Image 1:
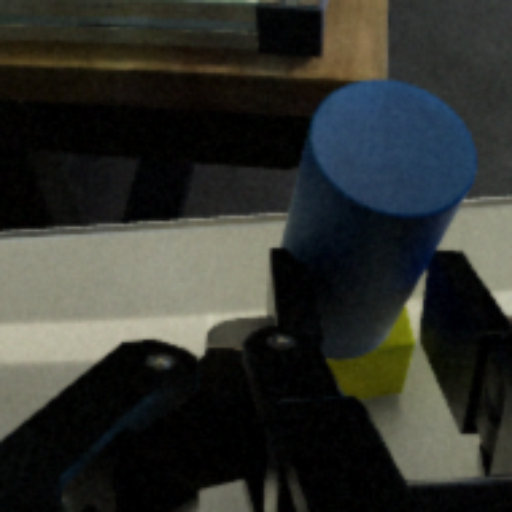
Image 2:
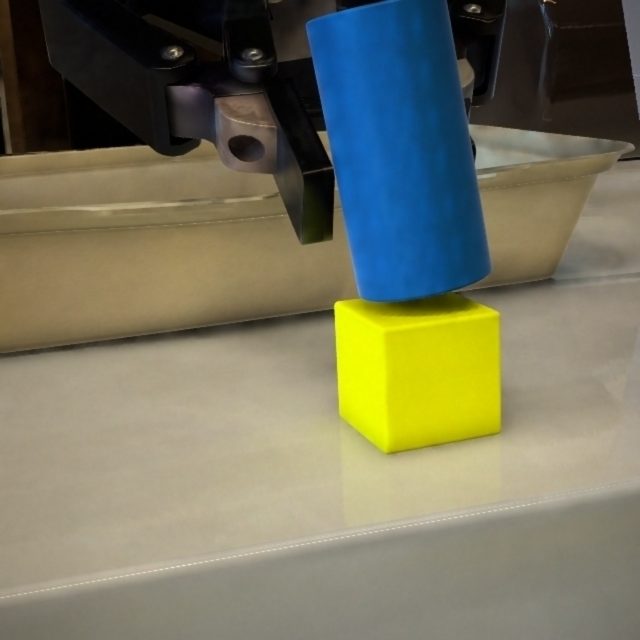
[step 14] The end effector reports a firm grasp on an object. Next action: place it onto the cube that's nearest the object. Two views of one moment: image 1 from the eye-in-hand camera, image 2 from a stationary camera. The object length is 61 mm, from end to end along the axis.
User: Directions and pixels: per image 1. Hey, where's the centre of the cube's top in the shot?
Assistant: [347, 301]
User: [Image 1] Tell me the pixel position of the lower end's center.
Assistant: [333, 301]
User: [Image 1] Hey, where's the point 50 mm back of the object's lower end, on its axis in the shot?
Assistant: [384, 180]
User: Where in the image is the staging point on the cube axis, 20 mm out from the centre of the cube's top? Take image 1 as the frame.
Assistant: [351, 254]
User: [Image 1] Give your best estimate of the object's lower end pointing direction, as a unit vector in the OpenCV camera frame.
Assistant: [-0.13, 0.56, 0.82]
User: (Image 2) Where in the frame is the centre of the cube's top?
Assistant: [414, 305]
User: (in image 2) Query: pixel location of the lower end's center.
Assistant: [425, 284]
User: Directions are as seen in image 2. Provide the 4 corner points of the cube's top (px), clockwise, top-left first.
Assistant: [332, 300], [443, 285], [502, 311], [380, 329]
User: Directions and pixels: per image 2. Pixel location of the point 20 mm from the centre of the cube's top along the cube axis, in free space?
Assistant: [412, 216]
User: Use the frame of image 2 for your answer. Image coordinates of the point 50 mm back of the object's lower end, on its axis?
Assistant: [381, 58]
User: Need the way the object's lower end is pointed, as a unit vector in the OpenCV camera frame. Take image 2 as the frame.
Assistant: [0.21, 0.96, 0.20]
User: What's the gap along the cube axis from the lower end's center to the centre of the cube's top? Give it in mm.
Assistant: 4 mm
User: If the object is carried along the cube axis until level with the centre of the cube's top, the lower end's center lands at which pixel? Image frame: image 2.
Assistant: [426, 301]
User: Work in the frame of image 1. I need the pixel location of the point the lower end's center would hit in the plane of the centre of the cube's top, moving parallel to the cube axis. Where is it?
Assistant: [333, 310]
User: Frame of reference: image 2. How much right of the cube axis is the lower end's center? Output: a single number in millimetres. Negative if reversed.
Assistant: 3
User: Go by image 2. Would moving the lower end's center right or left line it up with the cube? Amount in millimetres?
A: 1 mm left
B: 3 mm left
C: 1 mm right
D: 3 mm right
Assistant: B
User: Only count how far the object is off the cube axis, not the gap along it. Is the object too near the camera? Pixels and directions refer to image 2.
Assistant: No
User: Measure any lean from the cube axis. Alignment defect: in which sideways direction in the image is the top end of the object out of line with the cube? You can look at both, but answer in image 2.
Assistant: Left
